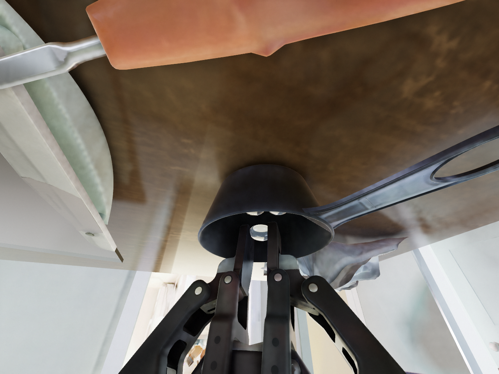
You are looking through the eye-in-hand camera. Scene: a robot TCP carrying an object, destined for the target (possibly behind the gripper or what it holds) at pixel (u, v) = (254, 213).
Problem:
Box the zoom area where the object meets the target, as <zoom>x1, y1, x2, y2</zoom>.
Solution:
<zoom>200, 190, 300, 290</zoom>
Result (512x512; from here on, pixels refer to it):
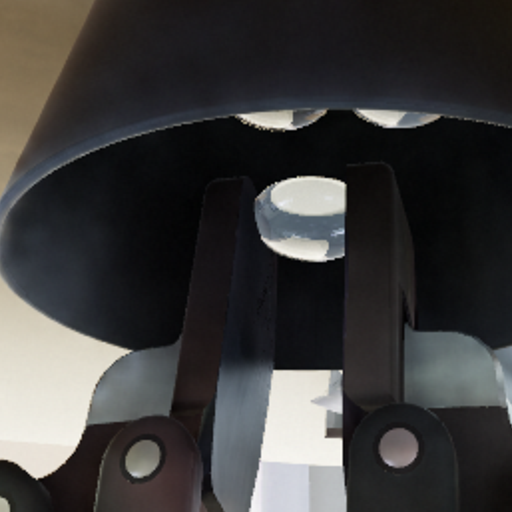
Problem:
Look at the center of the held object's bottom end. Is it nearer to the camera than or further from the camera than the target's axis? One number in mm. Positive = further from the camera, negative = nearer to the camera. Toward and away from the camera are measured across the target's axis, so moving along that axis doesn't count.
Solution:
+2.1
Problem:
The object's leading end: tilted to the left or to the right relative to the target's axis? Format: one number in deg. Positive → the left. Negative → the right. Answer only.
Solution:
-1
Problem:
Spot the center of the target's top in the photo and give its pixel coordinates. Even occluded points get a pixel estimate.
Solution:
(278, 118)
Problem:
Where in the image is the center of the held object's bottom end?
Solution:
(312, 197)
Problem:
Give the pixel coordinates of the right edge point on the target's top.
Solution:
(313, 118)
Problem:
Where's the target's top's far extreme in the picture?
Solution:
(278, 135)
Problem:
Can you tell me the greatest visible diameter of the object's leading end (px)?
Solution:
114
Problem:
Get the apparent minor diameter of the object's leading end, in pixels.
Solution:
51
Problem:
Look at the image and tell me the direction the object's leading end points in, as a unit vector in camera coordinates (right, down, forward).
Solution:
[0.04, -0.79, 0.62]
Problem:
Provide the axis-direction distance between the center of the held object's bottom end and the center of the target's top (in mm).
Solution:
12.8
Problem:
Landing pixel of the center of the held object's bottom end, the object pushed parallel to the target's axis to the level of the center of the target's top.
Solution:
(310, 125)
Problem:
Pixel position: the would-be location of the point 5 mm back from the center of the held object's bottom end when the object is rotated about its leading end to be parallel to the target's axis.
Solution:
(312, 227)
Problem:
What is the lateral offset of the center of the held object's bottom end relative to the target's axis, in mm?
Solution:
5.8
